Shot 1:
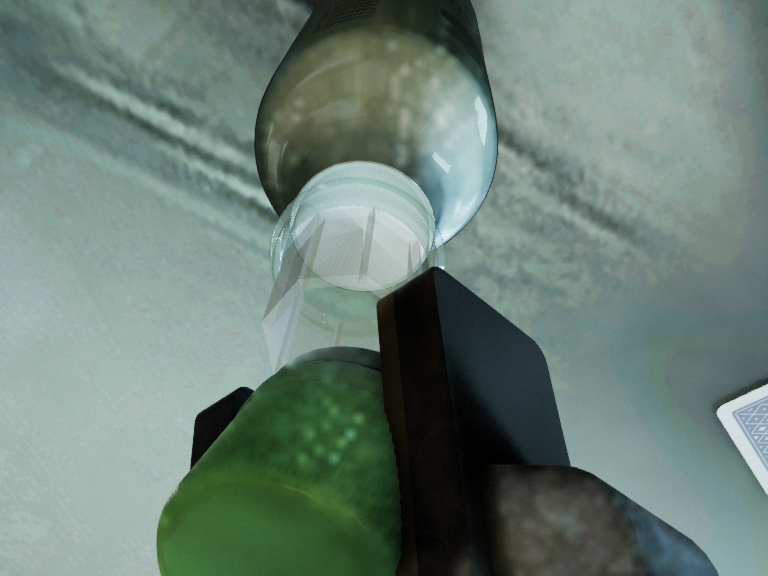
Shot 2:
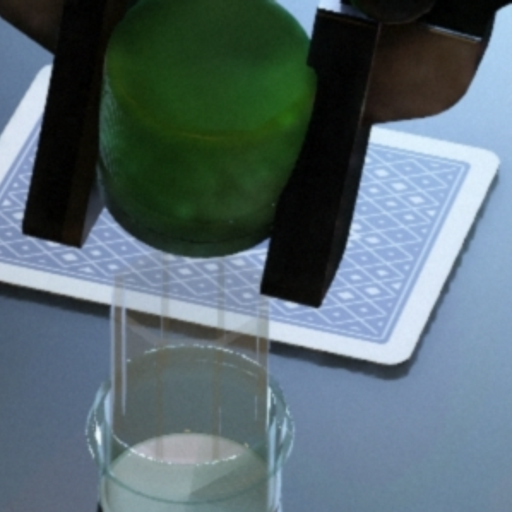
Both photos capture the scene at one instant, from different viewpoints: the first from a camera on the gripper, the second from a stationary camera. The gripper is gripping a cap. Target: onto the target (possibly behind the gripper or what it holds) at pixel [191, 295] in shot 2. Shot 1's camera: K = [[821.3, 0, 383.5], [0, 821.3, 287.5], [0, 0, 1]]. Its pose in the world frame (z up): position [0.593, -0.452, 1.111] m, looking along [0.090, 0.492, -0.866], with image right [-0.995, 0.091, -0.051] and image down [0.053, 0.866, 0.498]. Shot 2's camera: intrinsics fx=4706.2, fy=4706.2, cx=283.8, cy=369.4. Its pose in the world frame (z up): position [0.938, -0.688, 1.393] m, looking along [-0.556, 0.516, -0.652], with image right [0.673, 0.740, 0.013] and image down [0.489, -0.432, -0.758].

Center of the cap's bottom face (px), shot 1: [361, 444]
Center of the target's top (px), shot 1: [342, 344]
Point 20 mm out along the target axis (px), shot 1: [324, 451]
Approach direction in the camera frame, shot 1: [0.05, -0.50, 0.87]
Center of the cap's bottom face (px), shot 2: [197, 175]
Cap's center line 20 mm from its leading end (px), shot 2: [210, 74]
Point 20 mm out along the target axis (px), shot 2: [191, 166]
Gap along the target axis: 14.8 mm
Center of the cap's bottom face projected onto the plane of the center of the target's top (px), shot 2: [197, 270]
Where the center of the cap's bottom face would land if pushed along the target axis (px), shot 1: [370, 367]
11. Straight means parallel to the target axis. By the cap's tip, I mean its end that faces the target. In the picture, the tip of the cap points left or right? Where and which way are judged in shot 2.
left
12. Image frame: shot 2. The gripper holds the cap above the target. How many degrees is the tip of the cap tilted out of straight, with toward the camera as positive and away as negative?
-15°
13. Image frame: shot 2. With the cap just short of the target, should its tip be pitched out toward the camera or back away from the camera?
Out toward the camera
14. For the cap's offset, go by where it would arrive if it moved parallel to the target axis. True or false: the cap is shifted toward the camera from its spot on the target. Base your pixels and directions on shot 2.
False
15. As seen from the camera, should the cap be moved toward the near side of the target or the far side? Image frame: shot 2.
near
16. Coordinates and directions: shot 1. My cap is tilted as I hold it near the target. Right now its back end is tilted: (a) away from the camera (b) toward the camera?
b
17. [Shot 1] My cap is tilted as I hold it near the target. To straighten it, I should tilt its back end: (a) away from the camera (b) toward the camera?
a
